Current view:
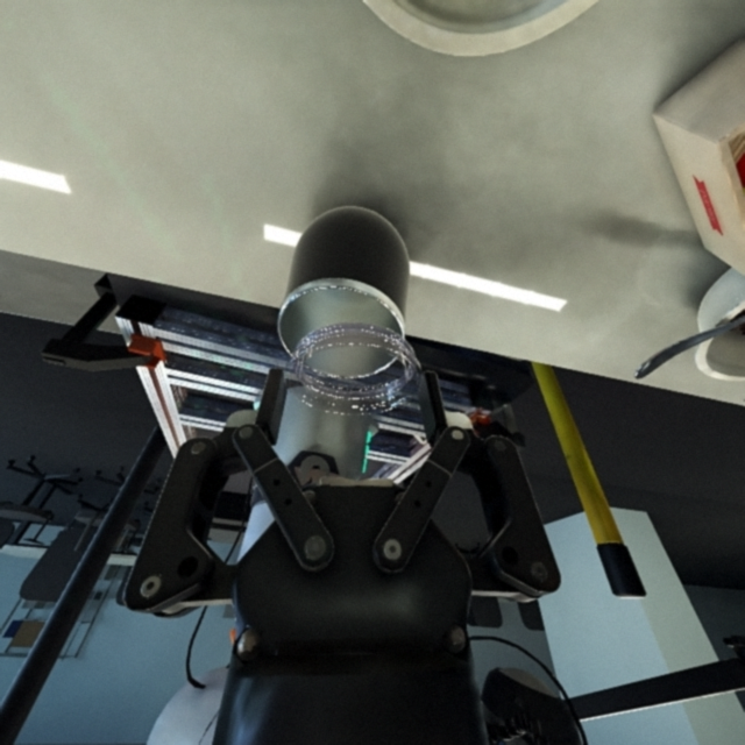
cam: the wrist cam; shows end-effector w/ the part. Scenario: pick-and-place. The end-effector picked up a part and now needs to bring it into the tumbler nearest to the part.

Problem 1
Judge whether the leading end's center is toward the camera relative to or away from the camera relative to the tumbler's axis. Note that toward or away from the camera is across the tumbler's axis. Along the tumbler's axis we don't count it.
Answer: Away
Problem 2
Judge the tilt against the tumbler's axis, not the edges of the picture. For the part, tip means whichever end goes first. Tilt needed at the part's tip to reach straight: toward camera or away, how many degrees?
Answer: Away, 5°
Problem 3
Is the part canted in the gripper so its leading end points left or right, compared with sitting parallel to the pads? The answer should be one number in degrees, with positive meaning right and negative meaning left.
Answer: 0
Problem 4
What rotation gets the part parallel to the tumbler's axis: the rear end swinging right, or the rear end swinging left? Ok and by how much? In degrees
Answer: 4° left
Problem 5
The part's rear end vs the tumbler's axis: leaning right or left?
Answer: Right
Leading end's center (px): (354, 361)
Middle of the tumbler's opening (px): (341, 339)
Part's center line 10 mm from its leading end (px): (354, 374)
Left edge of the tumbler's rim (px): (279, 330)
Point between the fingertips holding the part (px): (354, 365)
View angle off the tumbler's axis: 45°
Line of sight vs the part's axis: 54°
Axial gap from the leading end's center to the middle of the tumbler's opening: 14 mm
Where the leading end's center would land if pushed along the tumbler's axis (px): (356, 344)
